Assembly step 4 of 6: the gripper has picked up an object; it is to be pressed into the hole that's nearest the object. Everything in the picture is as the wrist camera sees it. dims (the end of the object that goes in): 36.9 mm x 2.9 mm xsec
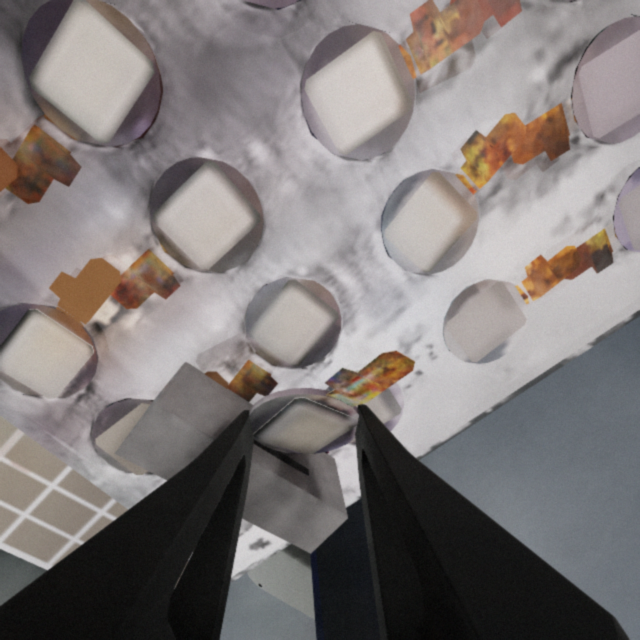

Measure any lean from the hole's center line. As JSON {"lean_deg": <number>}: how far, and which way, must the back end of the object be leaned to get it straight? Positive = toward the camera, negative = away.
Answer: {"lean_deg": -24}

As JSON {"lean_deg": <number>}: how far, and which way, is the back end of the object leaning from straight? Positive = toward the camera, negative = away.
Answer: {"lean_deg": 24}

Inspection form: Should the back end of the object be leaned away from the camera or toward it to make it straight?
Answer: The back end should be leaned 24° away from the camera.

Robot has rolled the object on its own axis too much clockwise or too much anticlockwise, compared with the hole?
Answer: anticlockwise
